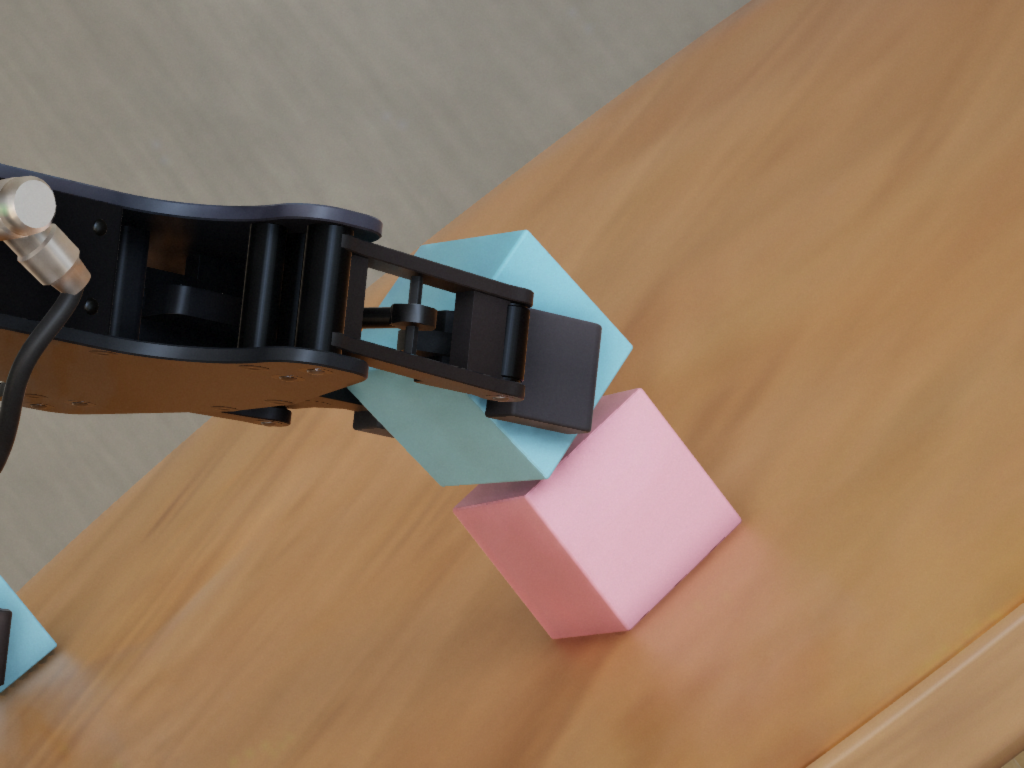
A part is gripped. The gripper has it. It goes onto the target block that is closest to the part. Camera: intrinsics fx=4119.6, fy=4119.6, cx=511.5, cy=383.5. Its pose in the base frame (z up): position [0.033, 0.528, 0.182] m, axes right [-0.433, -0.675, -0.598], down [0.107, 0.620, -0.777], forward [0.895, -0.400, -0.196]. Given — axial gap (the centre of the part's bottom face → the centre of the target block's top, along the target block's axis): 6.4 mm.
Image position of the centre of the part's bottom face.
(537, 418)
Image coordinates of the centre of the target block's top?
(544, 448)
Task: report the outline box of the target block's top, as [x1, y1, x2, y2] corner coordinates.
[448, 385, 642, 510]
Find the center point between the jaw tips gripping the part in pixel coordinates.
(498, 383)
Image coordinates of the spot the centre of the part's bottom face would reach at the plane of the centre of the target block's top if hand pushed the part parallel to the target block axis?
(559, 447)
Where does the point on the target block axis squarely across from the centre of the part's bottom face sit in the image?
(522, 419)
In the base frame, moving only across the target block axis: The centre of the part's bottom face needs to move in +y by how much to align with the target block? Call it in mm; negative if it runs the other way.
-0.6
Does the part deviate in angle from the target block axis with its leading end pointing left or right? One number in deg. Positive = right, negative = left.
5
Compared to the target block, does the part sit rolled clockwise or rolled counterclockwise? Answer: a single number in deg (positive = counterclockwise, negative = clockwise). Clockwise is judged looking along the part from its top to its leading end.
7
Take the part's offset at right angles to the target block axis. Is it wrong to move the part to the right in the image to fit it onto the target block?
Yes
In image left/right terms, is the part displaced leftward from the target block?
No
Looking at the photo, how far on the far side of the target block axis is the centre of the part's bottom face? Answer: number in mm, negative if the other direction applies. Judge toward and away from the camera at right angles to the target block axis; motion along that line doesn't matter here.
-6.6
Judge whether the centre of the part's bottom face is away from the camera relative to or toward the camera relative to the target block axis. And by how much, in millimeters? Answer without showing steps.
Toward, 6.6 mm
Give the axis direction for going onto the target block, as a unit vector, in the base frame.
[0.00, 0.00, -1.00]
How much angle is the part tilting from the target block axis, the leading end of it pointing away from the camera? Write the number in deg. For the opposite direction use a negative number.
14
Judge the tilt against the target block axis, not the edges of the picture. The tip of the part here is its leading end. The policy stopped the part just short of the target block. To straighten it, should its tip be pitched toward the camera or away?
Its tip should be pitched toward the camera.
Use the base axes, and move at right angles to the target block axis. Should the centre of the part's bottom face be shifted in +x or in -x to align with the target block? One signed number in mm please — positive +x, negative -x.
7.0
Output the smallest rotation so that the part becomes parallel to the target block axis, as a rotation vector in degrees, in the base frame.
[10, 11, 0]
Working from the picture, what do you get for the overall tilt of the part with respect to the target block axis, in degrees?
15°
